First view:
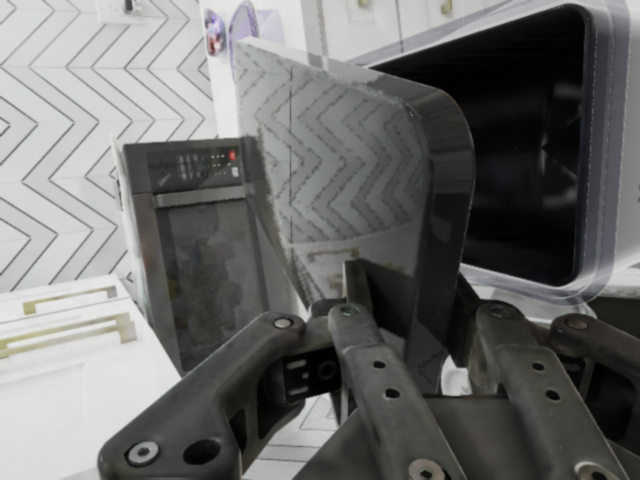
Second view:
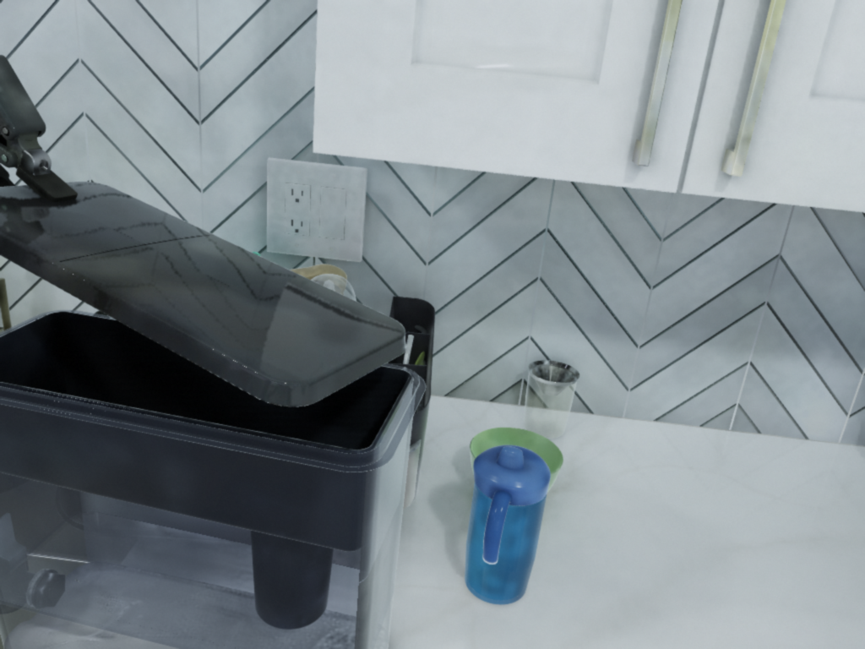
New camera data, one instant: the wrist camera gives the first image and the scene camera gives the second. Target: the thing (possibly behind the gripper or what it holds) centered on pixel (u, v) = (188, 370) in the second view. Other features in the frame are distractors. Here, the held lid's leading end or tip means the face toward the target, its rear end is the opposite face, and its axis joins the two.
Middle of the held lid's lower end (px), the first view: (302, 173)
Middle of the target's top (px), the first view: (374, 157)
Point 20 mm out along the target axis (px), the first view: (349, 159)
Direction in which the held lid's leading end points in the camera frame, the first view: [0.94, -0.14, 0.30]
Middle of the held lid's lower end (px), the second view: (170, 278)
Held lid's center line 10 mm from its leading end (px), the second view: (172, 264)
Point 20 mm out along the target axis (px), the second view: (187, 343)
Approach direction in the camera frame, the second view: [-0.09, 0.93, 0.37]
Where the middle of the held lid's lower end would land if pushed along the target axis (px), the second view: (174, 364)
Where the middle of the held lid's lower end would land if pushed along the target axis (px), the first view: (386, 164)

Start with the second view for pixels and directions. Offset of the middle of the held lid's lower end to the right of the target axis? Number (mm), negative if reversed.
-9.0

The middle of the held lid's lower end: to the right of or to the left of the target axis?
Left

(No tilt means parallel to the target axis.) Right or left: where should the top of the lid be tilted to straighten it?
left

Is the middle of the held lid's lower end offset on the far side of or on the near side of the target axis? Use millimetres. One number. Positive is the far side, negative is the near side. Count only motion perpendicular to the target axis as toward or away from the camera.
10.6

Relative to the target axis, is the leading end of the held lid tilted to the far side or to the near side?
Far side

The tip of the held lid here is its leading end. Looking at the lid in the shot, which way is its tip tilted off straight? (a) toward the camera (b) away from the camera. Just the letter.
b

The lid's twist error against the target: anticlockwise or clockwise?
The twist error is clockwise.

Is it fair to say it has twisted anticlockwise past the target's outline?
No

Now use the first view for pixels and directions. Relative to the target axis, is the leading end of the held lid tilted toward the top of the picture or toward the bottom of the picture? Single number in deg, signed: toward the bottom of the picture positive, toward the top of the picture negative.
0
